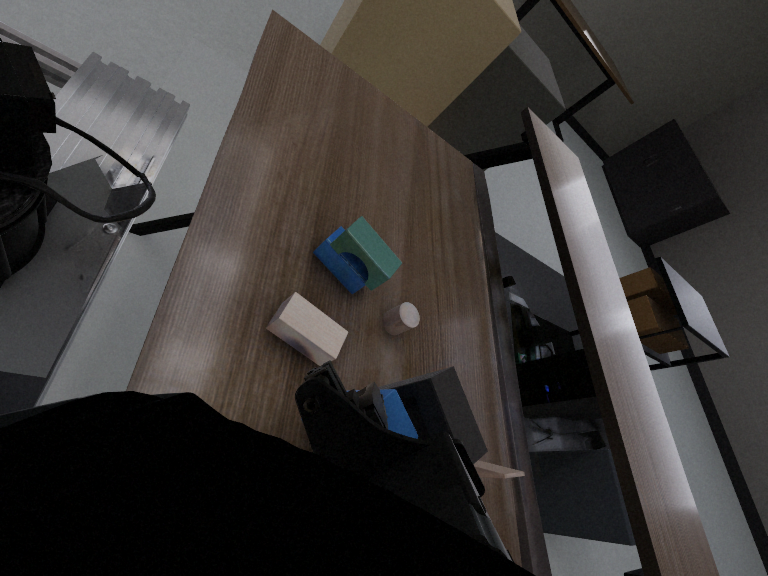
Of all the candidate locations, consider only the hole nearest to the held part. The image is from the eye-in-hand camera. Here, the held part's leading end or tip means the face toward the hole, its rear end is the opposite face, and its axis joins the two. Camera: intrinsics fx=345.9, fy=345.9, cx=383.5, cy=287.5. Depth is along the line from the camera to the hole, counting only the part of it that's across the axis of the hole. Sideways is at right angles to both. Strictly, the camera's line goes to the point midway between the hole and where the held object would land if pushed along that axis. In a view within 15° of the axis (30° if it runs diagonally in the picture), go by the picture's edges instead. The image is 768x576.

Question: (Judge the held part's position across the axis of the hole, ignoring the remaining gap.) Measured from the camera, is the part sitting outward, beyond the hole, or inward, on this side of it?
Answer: Inward
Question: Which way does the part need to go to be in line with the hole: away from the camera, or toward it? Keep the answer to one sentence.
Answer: It needs to go away from the camera.
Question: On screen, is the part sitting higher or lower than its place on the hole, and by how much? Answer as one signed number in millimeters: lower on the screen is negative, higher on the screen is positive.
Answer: +13.7 mm
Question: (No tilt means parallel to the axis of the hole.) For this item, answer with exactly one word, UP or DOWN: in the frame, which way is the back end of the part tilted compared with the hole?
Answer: DOWN
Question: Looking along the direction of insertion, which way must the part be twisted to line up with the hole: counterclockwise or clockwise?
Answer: counterclockwise
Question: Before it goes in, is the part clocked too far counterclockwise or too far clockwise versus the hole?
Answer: clockwise
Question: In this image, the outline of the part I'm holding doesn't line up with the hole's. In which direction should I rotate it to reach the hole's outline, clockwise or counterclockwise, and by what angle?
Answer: Counterclockwise, 7°.
